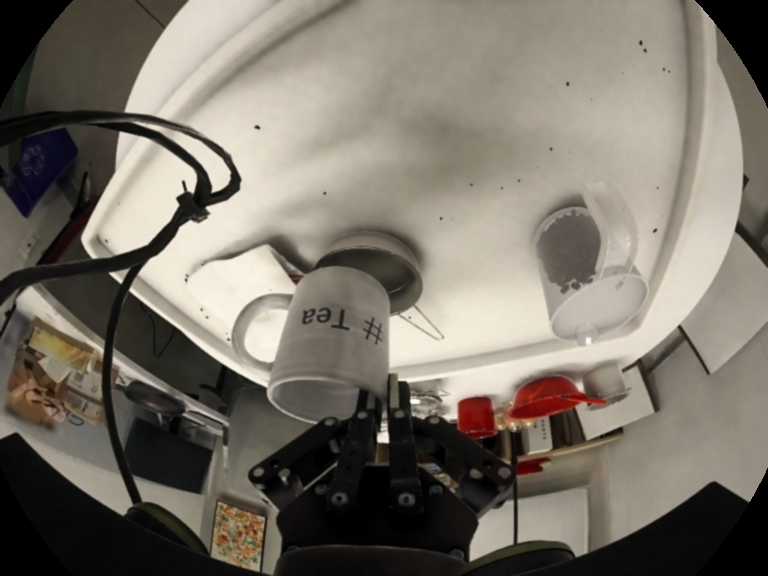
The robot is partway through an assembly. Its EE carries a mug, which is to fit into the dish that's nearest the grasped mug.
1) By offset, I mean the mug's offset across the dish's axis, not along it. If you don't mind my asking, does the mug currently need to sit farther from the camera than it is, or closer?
closer

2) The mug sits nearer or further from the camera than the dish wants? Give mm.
Further, 4.2 mm.

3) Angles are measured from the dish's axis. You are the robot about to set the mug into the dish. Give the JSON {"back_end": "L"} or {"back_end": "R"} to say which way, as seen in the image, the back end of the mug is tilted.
{"back_end": "R"}

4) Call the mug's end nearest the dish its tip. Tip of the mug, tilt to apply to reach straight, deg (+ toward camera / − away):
7.6°

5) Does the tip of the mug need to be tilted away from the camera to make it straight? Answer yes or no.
no

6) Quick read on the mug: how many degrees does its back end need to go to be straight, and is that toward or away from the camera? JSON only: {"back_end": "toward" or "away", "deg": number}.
{"back_end": "away", "deg": 7.6}

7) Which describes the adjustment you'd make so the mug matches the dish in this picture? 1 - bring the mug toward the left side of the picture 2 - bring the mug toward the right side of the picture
2

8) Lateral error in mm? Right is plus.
-19.3 mm
